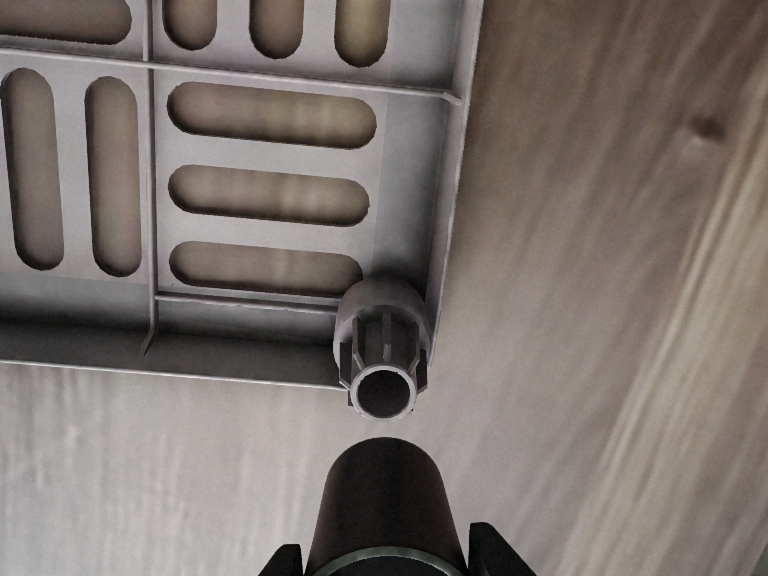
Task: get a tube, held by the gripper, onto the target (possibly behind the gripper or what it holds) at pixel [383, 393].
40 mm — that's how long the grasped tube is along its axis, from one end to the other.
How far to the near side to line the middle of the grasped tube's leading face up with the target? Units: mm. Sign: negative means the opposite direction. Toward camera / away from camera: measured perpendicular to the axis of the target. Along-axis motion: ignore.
10
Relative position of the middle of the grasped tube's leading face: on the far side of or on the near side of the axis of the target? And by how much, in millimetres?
10 mm to the far side
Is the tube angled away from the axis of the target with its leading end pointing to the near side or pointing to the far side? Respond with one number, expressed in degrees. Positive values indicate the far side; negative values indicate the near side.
8
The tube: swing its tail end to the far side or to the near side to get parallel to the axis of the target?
Far side
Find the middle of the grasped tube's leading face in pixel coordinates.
[384, 488]
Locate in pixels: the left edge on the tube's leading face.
[325, 490]
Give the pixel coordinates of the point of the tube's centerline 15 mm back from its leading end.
[385, 532]
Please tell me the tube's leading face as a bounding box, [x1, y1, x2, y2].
[325, 433, 442, 540]
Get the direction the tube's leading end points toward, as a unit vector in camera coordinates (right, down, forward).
[-0.01, -0.22, 0.98]
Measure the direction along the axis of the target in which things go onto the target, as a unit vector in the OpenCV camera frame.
[-0.02, -0.35, 0.93]
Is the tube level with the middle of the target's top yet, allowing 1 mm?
No
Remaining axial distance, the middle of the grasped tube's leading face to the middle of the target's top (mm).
19 mm
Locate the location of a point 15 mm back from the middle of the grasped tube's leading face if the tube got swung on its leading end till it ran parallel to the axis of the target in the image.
[385, 543]
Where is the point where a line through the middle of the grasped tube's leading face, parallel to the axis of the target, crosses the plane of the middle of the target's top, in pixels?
[382, 434]
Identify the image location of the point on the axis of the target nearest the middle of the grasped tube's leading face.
[384, 443]
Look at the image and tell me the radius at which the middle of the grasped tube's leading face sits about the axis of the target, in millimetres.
10
